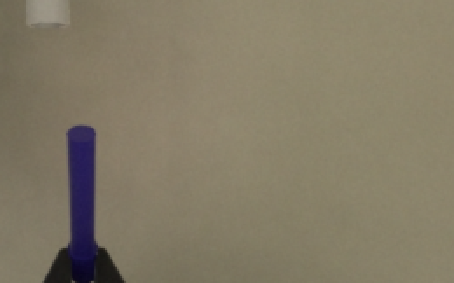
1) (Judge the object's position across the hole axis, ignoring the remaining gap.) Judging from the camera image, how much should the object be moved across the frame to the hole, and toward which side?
6.1 mm toward the left

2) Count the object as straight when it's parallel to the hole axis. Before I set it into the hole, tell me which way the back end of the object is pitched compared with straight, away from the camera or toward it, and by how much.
Away from the camera by 28°

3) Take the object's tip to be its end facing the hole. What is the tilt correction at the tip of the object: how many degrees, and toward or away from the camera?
28° away from the camera
